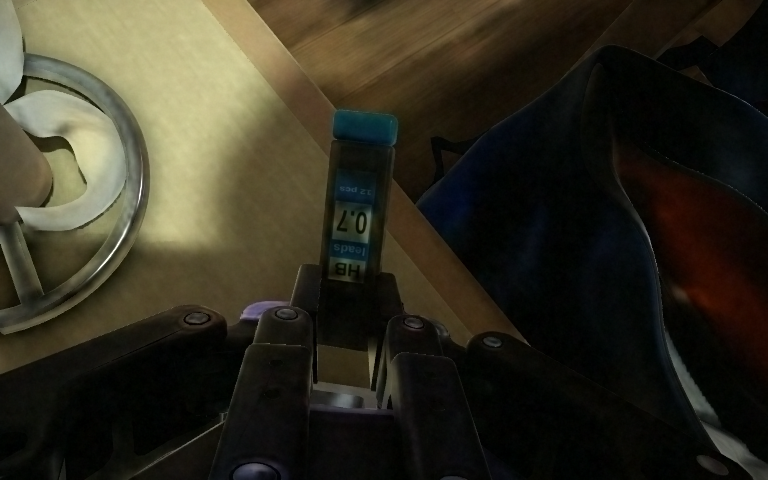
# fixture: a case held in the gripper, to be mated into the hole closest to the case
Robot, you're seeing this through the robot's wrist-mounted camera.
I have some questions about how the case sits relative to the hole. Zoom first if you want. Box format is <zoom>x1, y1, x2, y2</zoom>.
<zoom>80, 80, 480, 480</zoom>
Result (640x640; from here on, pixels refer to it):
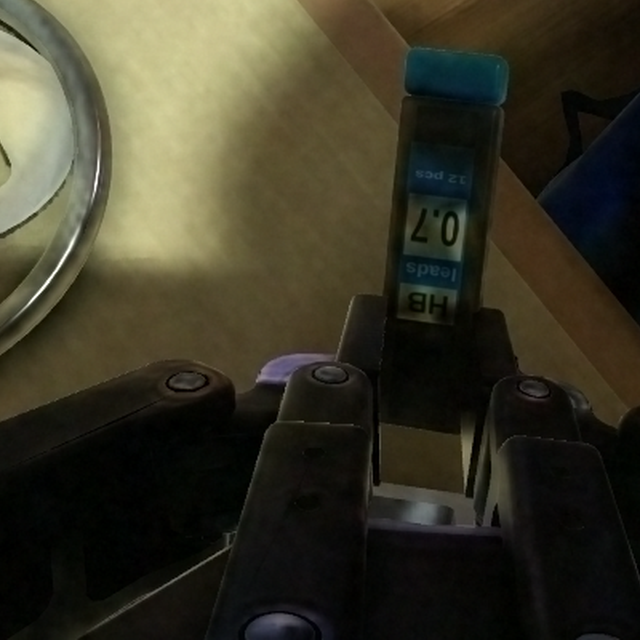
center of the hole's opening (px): (400, 513)
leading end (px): (420, 423)
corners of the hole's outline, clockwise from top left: (347, 491), (453, 506), (457, 535), (343, 519)
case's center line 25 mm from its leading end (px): (432, 304)
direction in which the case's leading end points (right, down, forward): [-0.11, 0.98, 0.15]
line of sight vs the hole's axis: 65.2°
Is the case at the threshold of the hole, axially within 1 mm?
no
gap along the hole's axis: 19.6 mm
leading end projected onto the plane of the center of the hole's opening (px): (402, 513)
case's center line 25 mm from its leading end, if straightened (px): (443, 305)
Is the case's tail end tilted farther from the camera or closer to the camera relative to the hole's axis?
closer
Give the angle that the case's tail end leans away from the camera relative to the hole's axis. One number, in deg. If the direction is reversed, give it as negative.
-1.9
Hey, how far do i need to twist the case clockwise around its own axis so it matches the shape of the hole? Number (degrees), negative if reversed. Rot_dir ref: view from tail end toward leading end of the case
-13.0
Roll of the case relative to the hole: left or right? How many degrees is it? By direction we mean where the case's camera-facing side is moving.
13.0° left
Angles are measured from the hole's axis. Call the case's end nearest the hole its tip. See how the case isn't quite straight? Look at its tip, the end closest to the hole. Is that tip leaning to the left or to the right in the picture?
Right
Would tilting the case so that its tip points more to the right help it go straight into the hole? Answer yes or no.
no
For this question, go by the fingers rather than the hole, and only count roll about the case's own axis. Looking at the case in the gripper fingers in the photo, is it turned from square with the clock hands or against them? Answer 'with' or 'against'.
with
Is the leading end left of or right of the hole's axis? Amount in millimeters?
0.4 mm right
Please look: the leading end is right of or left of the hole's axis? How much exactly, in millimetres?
0.4 mm right
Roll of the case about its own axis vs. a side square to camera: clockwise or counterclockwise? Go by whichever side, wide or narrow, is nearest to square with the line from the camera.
clockwise
